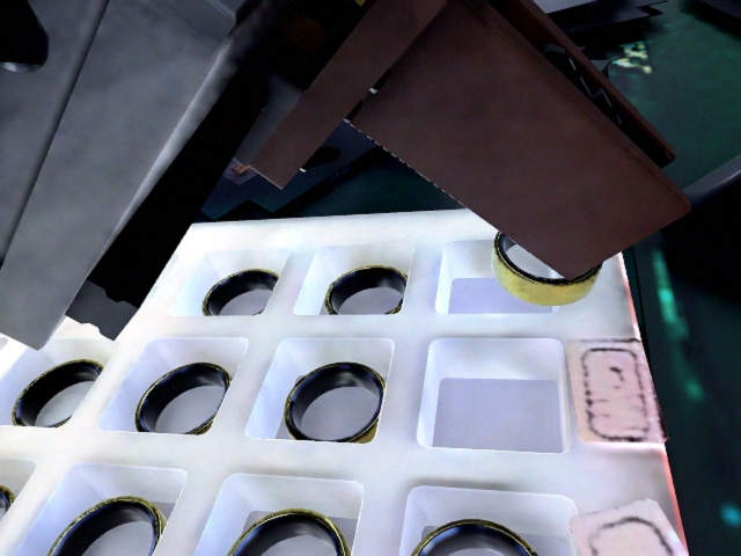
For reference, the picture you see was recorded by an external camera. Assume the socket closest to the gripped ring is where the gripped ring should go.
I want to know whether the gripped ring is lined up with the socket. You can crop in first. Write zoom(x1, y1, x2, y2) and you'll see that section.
zoom(281, 90, 741, 550)
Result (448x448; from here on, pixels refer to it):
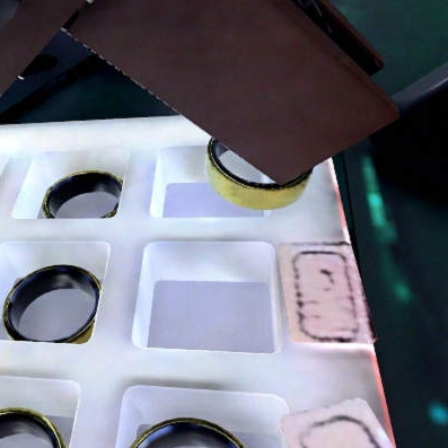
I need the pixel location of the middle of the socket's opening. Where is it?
(210, 178)
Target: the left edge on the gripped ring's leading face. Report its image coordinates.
(204, 170)
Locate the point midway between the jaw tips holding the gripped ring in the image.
(327, 118)
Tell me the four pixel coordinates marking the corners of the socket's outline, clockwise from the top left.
(159, 147), (264, 143), (270, 216), (150, 217)
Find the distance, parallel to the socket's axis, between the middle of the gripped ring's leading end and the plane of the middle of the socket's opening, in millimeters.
5 mm
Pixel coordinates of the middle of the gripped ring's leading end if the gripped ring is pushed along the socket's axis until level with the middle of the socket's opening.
(255, 189)
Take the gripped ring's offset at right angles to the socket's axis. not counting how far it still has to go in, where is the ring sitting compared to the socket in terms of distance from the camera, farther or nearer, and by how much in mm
nearer, 5 mm
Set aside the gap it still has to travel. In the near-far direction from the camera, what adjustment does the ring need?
Move it farther from the camera.
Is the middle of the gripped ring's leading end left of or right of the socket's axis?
right
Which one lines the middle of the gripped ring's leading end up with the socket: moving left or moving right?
left
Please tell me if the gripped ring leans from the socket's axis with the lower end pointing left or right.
left
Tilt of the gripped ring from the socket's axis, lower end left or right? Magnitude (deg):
left, 9 degrees
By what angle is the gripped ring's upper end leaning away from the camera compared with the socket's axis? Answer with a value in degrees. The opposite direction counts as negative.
-5
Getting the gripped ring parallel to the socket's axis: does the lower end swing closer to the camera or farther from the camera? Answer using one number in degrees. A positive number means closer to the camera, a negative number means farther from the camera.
5
